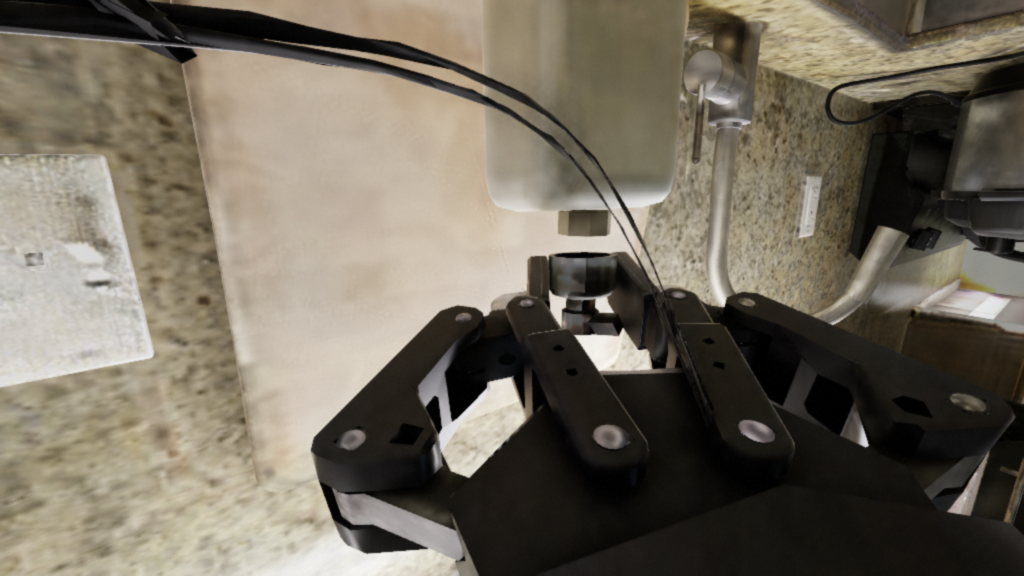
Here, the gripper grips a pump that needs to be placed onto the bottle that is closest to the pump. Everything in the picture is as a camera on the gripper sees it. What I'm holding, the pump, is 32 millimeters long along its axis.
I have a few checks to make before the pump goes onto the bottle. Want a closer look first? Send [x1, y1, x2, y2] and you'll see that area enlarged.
[470, 200, 630, 360]
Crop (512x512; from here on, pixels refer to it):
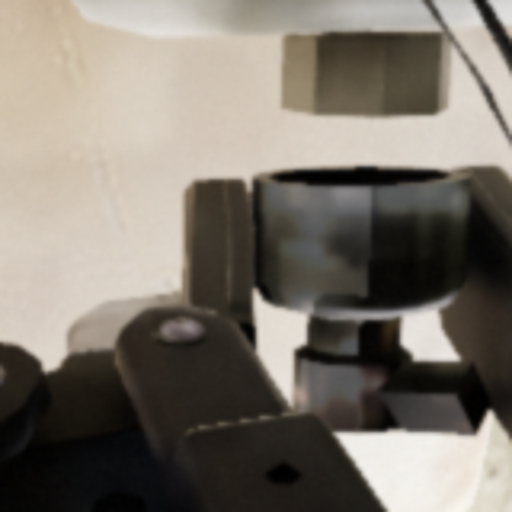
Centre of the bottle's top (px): [364, 108]
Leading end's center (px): [359, 171]
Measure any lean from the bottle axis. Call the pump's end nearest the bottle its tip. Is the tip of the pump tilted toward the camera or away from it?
away
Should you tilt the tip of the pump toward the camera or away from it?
toward
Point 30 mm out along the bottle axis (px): [356, 351]
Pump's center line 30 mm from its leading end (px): [350, 415]
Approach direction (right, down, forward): [0.00, -0.97, -0.23]
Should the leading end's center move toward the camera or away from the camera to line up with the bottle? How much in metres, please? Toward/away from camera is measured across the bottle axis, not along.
Unclear from this view: probably between 0.0050 m toward and 0.0110 m away. A closer look or another angle would help.
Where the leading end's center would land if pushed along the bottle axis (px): [361, 110]
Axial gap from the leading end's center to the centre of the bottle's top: 0.0071 m
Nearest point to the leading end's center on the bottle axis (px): [362, 167]
